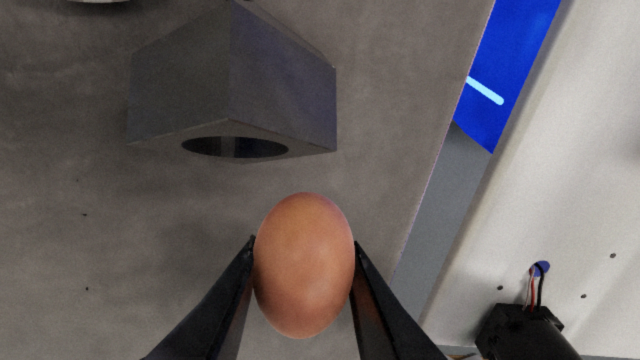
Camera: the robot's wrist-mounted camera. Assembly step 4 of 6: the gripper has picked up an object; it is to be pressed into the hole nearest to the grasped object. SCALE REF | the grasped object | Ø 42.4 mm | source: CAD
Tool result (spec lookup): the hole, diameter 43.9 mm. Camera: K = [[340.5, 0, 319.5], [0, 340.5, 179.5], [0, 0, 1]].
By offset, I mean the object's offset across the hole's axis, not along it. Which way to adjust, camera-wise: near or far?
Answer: Far.

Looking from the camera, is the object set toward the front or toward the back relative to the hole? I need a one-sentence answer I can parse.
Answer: It is set toward the front.

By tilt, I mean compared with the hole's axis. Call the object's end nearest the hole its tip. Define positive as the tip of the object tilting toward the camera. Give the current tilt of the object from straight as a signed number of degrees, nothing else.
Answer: 10.7

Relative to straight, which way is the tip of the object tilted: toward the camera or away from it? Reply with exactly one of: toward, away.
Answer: toward

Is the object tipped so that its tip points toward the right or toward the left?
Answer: Its tip points toward the right.

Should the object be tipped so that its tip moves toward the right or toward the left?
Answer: Its tip should move toward the left.

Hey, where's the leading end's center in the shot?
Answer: [309, 191]

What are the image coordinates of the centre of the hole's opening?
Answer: [236, 148]

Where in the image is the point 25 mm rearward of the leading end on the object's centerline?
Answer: [304, 251]

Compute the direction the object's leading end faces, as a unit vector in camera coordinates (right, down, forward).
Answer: [0.08, -1.00, -0.06]

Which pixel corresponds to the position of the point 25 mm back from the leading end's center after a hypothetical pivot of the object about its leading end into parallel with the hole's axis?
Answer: [309, 253]

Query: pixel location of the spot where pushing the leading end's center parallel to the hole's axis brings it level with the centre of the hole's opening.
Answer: [309, 147]

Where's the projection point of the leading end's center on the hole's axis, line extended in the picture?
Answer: [235, 192]
